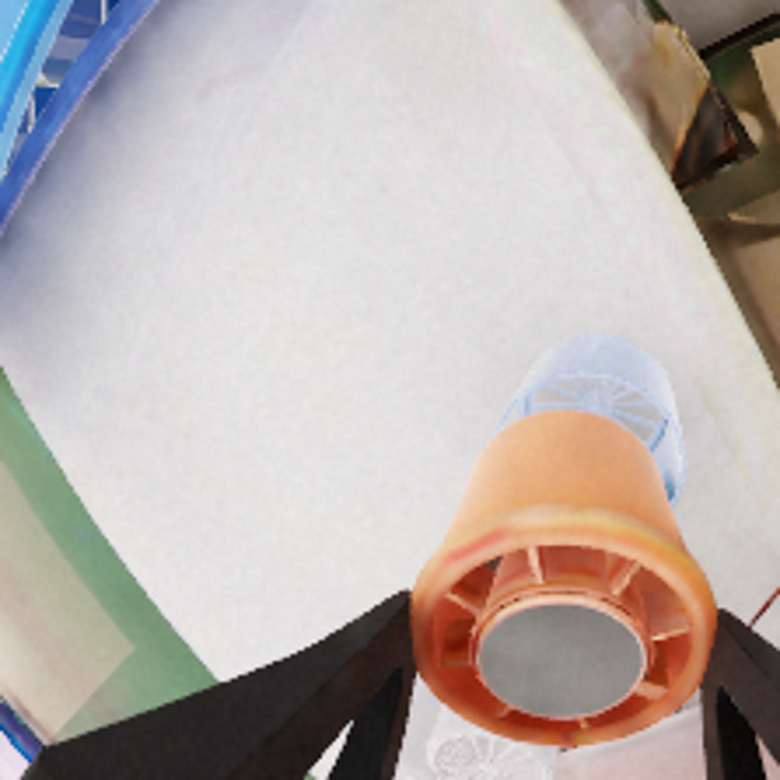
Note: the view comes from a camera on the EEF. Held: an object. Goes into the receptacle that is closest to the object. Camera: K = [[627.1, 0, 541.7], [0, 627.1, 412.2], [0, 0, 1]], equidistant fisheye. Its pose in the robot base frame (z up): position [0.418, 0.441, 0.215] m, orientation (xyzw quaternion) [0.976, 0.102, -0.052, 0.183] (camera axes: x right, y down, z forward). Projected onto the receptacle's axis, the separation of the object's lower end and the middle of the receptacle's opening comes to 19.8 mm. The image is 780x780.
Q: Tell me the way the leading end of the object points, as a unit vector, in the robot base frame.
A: [-0.10, 0.01, -1.00]
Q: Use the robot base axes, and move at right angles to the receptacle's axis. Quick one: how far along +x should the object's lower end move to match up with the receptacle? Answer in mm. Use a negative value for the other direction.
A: 4.0
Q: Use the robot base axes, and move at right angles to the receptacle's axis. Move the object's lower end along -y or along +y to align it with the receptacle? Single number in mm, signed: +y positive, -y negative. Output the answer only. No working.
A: 0.4
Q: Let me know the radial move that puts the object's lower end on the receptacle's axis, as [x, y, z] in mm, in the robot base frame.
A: [4.0, 0.4, 0.0]
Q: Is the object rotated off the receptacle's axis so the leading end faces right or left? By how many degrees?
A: Left, 6°
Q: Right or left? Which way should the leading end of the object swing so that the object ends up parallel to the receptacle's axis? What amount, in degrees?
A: Right, 6°
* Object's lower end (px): (565, 499)
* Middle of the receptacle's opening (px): (586, 467)
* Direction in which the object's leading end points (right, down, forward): [0.04, -0.38, 0.93]
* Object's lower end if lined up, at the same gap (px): (581, 501)
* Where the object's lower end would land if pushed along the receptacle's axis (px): (572, 466)
